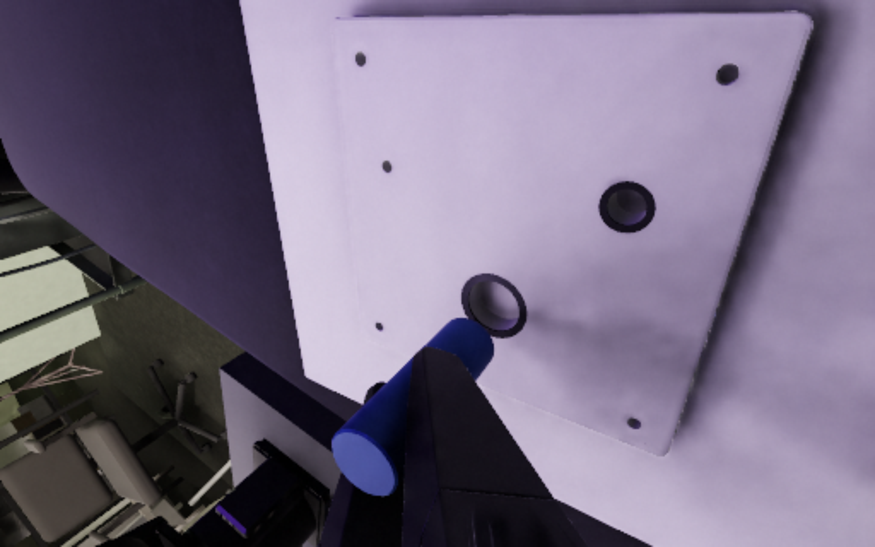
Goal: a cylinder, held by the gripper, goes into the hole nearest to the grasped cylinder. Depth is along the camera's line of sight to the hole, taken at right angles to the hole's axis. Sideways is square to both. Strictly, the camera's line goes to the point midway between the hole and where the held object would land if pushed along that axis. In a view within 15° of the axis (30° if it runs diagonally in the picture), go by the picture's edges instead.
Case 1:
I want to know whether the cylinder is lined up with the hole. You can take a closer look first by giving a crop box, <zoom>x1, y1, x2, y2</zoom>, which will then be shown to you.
<zoom>250, 180, 570, 500</zoom>
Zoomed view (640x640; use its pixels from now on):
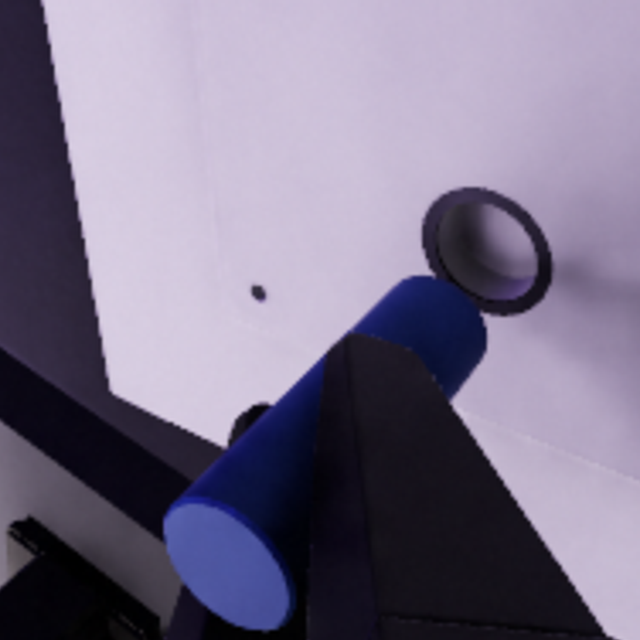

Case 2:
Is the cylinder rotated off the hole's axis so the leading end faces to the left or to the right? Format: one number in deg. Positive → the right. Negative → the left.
-1

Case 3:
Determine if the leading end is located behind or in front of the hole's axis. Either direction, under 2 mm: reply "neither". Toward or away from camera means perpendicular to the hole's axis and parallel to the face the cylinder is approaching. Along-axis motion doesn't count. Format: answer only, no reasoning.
behind

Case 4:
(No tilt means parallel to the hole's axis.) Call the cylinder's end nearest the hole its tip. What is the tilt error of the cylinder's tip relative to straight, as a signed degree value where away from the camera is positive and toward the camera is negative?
+4°

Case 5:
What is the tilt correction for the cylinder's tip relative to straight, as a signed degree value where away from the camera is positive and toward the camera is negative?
-4°

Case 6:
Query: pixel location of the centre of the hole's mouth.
x=484, y=253

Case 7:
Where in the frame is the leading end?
x=435, y=324

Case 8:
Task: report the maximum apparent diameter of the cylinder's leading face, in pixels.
115

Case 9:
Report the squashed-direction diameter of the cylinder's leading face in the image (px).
87

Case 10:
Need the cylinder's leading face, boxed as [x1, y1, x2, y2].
[385, 273, 488, 374]

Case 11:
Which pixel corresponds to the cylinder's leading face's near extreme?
x=466, y=291

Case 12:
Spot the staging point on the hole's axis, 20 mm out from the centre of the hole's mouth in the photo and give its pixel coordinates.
x=420, y=320

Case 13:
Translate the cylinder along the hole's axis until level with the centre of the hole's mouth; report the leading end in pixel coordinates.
x=482, y=273
